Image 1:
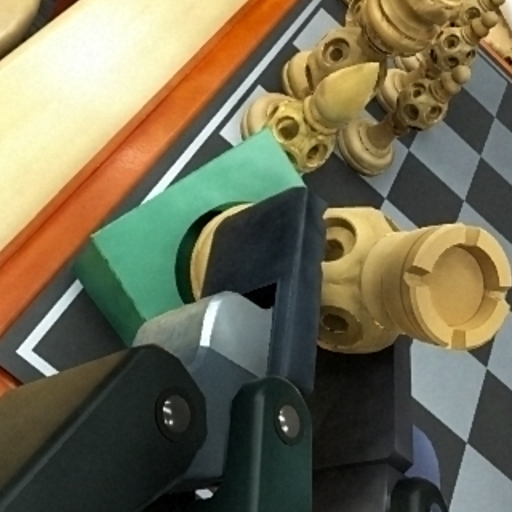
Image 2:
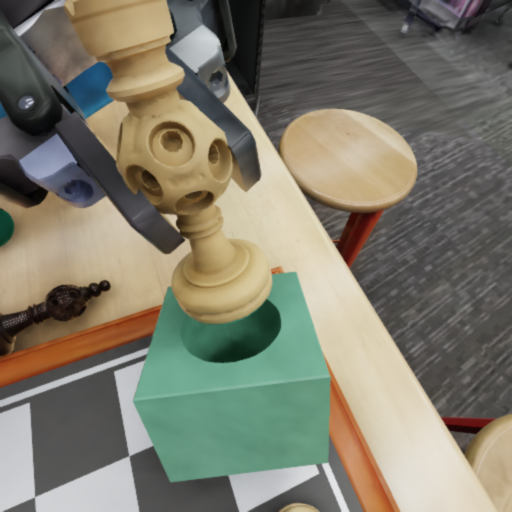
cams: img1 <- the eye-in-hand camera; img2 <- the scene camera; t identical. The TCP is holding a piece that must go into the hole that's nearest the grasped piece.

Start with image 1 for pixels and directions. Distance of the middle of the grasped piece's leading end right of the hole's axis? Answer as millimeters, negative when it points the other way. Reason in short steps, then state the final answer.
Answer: Leading end at (249, 269), hole at (242, 269)
Gap along the axis ≈ 13.9 mm
Pushed straight in, it lands at (239, 268)
Its miss has a component of 3.4 px left
Scale that way ≈ 3.92 px/mm
Offset = 3.4 / 3.92 = 0.9 mm
=> -0.9
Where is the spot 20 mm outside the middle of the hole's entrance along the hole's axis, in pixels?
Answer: (258, 270)
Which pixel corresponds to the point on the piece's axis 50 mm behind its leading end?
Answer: (366, 275)
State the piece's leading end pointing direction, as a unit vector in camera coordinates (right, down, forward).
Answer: [-0.38, 0.05, 0.92]
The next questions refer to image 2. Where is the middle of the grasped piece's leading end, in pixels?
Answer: (226, 288)
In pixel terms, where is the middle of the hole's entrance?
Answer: (231, 323)
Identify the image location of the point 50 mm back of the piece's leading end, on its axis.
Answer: (168, 133)
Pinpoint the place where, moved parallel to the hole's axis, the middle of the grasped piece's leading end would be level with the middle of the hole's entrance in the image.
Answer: (232, 321)
